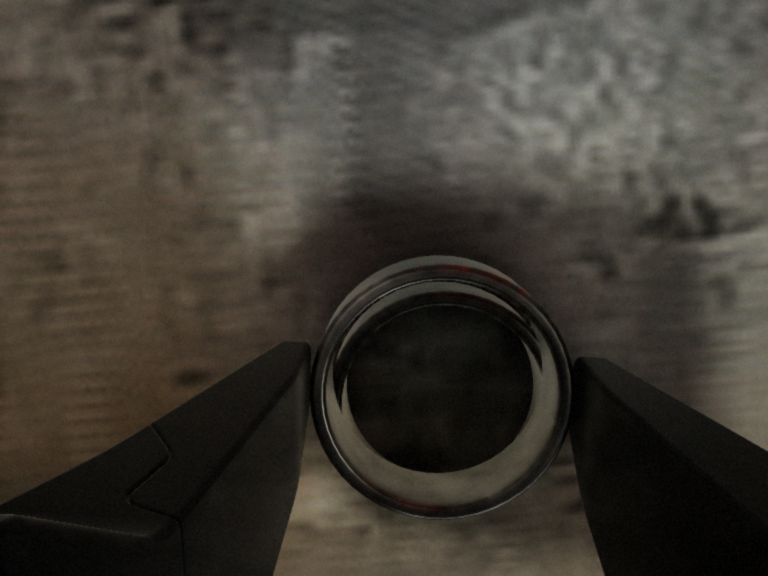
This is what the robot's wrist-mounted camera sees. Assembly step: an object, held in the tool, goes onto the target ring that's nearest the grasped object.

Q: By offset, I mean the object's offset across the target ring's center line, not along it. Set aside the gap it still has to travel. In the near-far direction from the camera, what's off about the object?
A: It's too near the camera.
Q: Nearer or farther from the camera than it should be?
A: nearer
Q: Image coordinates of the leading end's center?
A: (437, 373)
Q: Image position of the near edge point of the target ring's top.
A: (420, 293)
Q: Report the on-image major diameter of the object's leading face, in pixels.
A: 240
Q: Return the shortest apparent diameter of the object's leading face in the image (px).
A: 231
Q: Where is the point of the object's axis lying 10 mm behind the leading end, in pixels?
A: (441, 392)
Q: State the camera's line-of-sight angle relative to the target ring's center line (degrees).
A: 18
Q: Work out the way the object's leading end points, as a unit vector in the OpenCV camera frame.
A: [0.01, -0.16, 0.99]
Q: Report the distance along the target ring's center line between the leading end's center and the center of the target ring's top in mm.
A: 1.8 mm
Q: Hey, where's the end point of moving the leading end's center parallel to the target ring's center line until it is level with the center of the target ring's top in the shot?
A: (436, 370)
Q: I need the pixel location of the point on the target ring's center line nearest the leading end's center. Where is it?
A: (444, 410)
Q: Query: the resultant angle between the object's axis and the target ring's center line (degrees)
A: 1
